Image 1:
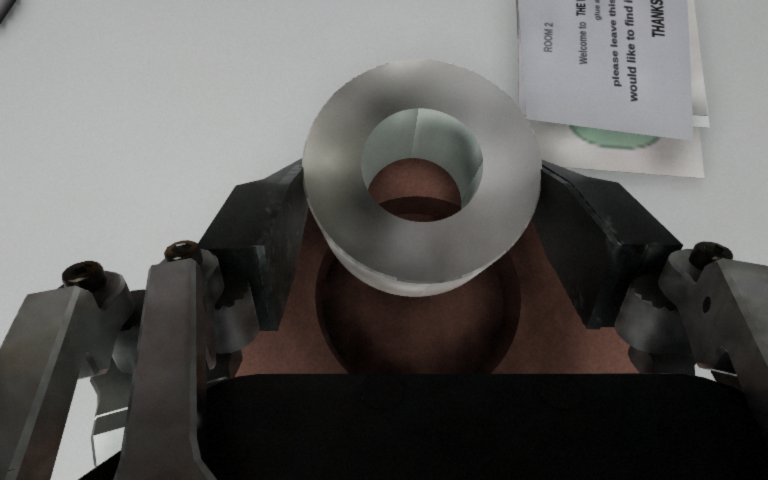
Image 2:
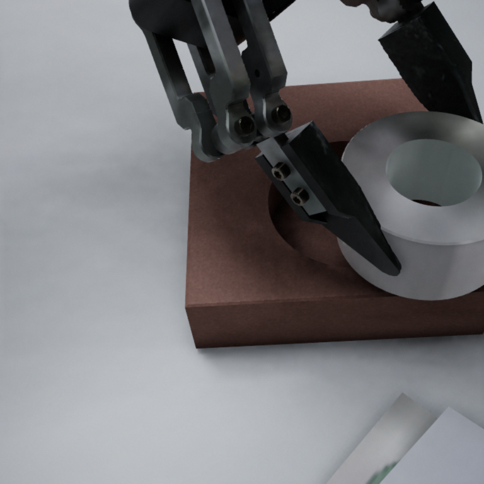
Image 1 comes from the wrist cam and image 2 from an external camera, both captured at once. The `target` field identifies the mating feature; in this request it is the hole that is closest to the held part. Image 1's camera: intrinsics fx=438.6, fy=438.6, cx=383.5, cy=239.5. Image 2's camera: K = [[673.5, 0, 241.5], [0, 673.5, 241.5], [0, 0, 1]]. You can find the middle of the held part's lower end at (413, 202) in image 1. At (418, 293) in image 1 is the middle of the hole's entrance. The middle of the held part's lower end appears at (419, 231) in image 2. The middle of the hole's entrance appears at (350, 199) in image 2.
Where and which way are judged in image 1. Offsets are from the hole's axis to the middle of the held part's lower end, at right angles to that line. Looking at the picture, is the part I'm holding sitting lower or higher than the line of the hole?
higher

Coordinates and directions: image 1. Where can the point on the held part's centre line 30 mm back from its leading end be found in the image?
(421, 167)

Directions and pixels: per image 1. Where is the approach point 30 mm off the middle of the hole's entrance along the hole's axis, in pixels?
(430, 279)

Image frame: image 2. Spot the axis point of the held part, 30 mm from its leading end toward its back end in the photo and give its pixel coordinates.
(432, 176)

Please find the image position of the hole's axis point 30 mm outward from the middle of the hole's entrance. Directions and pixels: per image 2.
(355, 145)

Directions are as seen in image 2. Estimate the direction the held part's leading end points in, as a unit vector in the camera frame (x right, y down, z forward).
[0.07, 0.61, 0.79]

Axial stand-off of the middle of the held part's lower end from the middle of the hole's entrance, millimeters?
0.9 mm

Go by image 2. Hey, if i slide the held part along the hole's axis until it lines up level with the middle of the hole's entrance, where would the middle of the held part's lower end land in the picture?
(419, 232)

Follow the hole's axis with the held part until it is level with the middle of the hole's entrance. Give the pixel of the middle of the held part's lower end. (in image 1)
(413, 203)

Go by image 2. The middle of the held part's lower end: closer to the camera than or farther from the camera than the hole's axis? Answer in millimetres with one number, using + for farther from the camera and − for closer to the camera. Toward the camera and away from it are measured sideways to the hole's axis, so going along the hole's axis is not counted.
-11.7

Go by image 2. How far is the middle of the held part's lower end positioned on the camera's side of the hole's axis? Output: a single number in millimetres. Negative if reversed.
11.7

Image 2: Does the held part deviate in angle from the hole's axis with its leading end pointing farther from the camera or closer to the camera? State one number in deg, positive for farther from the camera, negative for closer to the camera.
-1.3
